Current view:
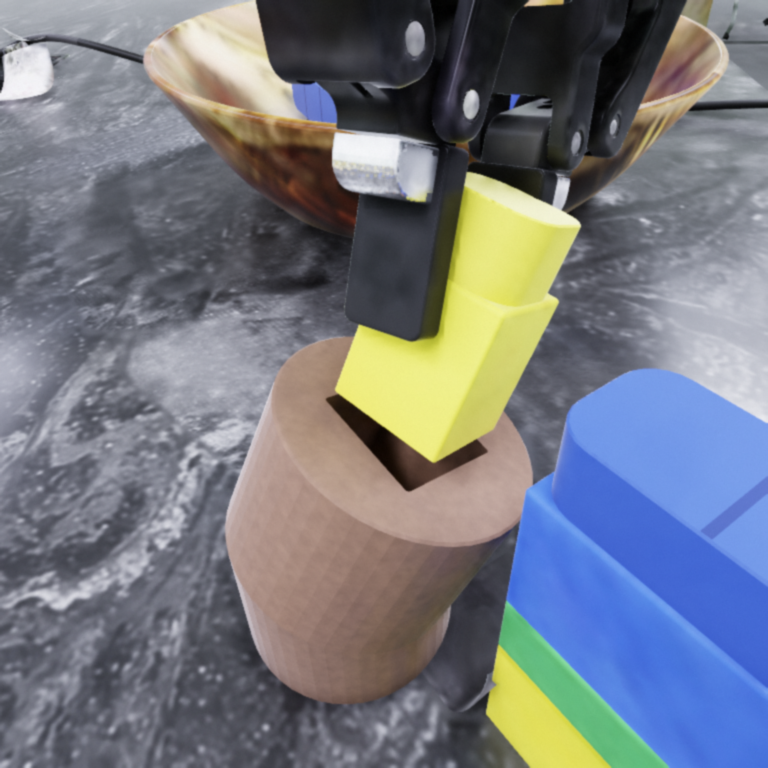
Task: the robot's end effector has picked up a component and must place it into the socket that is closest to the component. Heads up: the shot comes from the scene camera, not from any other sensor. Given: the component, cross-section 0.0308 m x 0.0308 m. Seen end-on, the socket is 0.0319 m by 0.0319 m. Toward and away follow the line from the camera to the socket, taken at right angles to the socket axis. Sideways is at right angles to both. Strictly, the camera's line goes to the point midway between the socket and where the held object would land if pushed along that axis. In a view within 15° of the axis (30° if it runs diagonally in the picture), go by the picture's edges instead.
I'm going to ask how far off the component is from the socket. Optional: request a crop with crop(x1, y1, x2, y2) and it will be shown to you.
crop(210, 50, 650, 490)
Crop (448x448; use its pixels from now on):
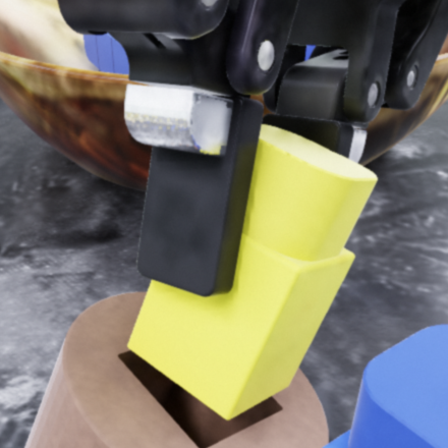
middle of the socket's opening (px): (202, 382)
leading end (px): (210, 367)
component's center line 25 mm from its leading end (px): (250, 278)
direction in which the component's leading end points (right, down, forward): [-0.34, 0.83, 0.44]
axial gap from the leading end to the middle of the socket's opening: 5.1 mm
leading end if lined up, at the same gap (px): (210, 368)
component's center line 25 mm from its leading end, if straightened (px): (254, 288)
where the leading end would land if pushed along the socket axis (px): (202, 381)
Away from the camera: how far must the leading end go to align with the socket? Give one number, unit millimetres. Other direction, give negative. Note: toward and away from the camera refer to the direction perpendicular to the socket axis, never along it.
-0.4
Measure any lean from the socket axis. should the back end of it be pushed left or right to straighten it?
right
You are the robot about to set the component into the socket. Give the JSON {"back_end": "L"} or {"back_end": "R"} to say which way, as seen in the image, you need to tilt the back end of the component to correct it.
{"back_end": "R"}
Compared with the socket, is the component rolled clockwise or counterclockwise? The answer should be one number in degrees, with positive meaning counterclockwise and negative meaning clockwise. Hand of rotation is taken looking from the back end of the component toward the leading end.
+6
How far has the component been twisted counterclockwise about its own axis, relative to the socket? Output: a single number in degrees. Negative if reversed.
+6
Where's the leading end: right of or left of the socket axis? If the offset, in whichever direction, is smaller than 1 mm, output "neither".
neither
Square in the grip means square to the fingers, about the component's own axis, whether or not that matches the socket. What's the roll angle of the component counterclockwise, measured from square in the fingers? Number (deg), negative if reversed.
+7
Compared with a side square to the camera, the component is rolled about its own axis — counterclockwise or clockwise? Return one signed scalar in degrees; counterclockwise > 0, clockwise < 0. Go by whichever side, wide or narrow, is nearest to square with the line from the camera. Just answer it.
-23
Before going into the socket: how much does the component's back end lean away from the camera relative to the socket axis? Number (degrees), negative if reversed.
+9
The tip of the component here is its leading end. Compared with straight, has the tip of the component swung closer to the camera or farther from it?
closer
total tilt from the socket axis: 11°
